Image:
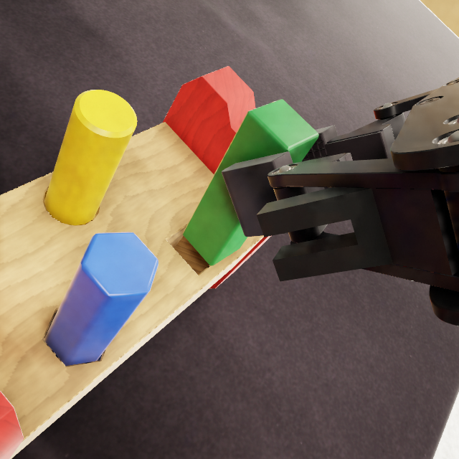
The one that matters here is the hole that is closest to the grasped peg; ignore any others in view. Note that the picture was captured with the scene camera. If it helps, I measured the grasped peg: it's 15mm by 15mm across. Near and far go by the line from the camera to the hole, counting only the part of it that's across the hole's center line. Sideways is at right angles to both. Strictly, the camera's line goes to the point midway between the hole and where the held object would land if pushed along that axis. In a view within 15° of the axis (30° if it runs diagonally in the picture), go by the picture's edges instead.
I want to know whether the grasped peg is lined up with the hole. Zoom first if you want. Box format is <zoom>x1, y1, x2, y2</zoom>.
<zoom>130, 110, 330, 310</zoom>
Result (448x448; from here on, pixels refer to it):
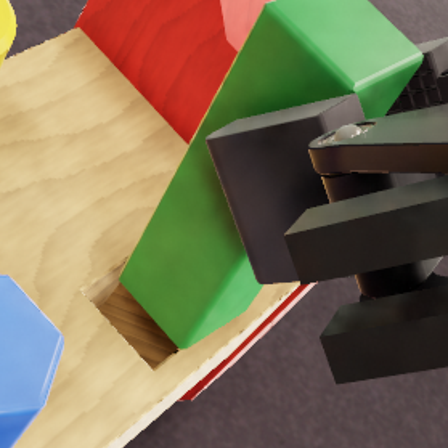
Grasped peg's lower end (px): (181, 296)
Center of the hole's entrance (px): (151, 303)
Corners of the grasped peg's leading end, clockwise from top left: (112, 279), (182, 241), (247, 312), (179, 355)
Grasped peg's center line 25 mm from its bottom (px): (247, 189)
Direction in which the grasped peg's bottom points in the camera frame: [-0.38, 0.58, 0.72]
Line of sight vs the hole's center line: 39 degrees
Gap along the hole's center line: 0.4 cm
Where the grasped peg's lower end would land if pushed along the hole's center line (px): (171, 307)

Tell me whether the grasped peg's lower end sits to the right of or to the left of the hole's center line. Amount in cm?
0.3 cm right

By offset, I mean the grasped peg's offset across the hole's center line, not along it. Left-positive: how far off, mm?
-3 mm

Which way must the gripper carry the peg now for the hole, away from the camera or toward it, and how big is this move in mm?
Toward the camera, 2 mm.

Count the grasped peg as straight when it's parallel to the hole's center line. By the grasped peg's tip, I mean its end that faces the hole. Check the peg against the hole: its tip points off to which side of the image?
Right

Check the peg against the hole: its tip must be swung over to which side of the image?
Left

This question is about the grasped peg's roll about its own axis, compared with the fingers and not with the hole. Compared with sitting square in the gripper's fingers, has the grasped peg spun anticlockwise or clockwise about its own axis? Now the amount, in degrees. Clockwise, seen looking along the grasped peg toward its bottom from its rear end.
3 degrees clockwise

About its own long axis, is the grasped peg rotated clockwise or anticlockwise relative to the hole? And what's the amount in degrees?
5 degrees clockwise

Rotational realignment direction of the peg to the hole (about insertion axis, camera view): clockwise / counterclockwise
counterclockwise

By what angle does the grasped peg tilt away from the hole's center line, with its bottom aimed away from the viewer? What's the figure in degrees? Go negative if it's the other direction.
-1

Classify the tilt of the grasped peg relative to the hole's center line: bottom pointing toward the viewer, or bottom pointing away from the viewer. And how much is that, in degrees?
1 degree toward
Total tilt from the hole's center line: 6 degrees
